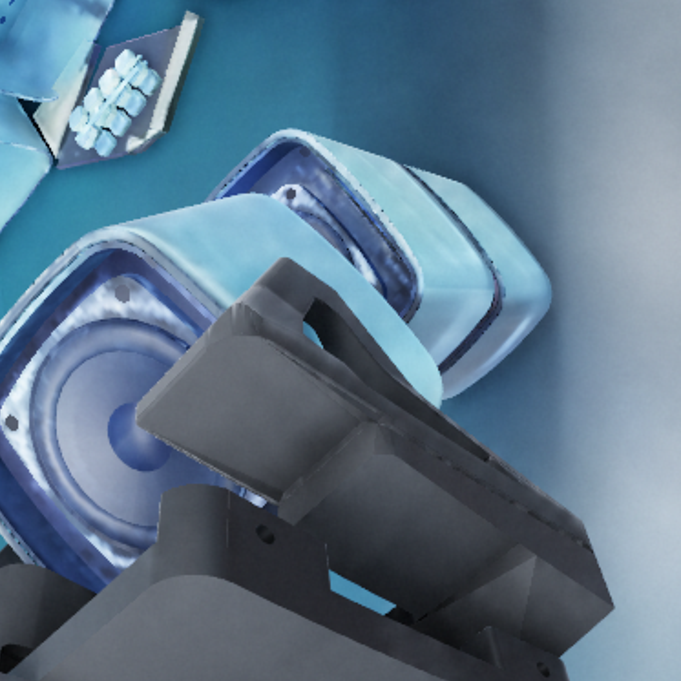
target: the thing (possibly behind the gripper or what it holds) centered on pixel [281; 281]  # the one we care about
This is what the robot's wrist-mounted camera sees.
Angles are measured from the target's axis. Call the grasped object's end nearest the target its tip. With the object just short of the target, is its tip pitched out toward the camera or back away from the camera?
Back away from the camera

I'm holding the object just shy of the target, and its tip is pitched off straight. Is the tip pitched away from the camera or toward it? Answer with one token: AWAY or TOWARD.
AWAY

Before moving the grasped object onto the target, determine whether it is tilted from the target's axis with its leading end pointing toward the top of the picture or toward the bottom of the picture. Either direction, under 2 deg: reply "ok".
Up

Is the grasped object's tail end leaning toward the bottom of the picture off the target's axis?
Yes

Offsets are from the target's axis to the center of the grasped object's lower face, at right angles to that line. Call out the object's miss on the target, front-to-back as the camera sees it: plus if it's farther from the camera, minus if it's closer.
-19.5 mm

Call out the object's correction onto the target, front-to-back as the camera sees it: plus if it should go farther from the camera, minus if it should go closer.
+19.5 mm
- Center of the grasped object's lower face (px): [261, 377]
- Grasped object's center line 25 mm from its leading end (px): [217, 408]
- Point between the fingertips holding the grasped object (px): [189, 396]
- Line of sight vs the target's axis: 31 deg
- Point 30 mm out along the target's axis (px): [223, 279]
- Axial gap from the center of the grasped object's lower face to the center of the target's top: 44.2 mm
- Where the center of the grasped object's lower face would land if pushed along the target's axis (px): [343, 367]
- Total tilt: 15 deg
